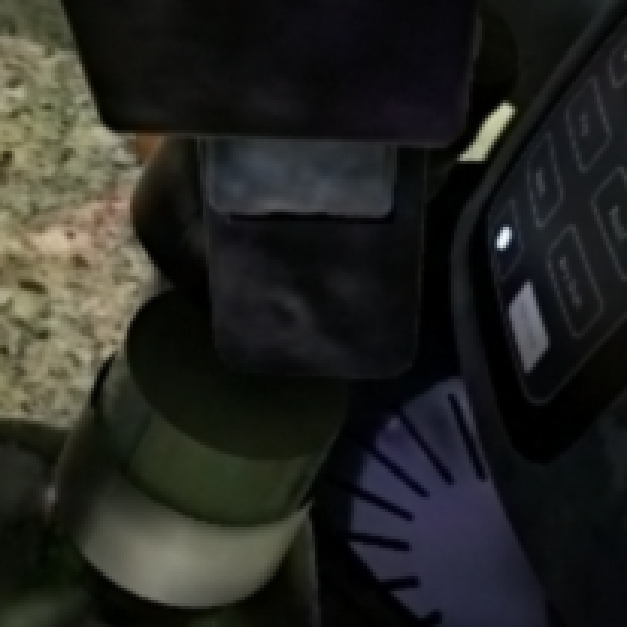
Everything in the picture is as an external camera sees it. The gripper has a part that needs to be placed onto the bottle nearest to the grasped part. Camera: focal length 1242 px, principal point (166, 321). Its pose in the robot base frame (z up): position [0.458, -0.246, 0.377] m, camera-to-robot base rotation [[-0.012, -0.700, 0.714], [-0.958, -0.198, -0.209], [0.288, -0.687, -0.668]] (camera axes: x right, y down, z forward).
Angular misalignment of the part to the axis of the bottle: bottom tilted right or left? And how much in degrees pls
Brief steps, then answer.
Bottom at (245, 243)
10 mm back along its center line: (281, 184)
If it were straight, that would be at (273, 182)
The difference has a component of 9.0 px right
At about 8.42 px/mm, that's 9.0 / 8.42 = 1.1 mm
Its top leans asin(1.1 / 10) = 6° that way, so its bottom points left
Final answer: left, 6°
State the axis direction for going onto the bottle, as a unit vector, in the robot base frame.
[0.00, 0.00, -1.00]
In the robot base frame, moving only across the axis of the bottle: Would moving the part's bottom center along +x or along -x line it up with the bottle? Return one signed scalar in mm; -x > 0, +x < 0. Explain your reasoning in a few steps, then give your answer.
Move right ≈ 5.7 mm, along [-0.34, -0.94, 0.00]
Move to the far side ≈ -16.3 mm, along [0.94, -0.34, 0.00]
x: 5.7 × -0.34 + -16.3 × 0.94 = -17.3 mm
Final answer: 17.3
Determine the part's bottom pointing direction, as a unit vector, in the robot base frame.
[0.00, 0.11, -0.99]
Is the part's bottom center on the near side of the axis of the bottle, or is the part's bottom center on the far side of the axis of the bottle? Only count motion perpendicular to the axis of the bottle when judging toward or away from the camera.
far side
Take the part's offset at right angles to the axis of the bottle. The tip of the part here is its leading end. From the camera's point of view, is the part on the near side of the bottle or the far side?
The far side.
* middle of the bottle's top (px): (239, 367)
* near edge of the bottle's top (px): (203, 446)
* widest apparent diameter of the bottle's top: 237 px
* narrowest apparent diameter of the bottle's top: 159 px
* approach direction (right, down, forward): [-0.29, 0.69, 0.67]
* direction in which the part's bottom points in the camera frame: [-0.39, 0.66, 0.64]
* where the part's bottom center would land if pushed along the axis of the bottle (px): (233, 269)
